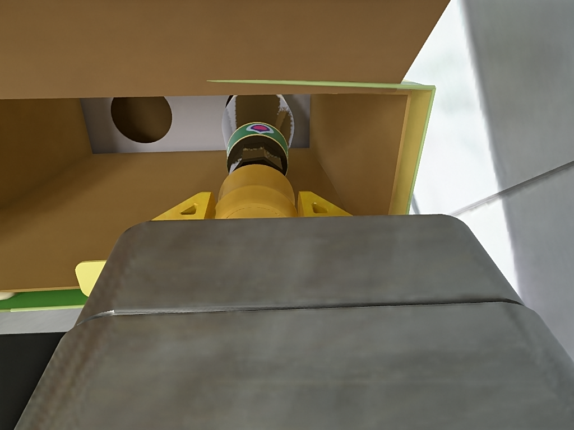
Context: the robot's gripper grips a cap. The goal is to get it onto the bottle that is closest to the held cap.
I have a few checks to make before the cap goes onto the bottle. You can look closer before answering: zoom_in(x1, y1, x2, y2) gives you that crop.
zoom_in(170, 130, 310, 270)
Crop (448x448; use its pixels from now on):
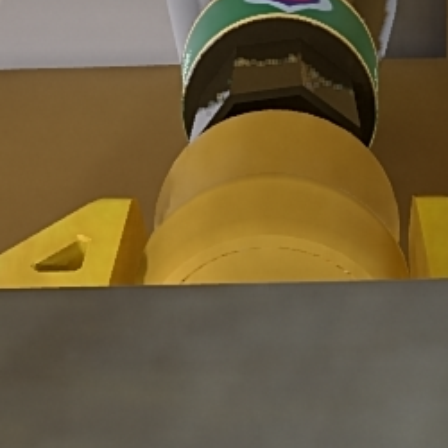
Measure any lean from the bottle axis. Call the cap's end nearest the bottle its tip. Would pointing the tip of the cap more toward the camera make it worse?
Yes
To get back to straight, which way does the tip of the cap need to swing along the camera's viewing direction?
Away from the camera
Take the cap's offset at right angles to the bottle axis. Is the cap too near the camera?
No
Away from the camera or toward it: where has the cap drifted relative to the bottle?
Away from it
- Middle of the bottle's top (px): (279, 172)
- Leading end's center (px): (278, 222)
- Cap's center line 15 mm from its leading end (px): (275, 272)
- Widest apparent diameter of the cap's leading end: 239 px
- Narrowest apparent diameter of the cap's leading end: 214 px
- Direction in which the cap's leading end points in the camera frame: [-0.05, -0.47, 0.88]
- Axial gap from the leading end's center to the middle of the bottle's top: 14.9 mm
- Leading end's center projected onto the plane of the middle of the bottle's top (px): (279, 185)
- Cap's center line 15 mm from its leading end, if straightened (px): (277, 266)
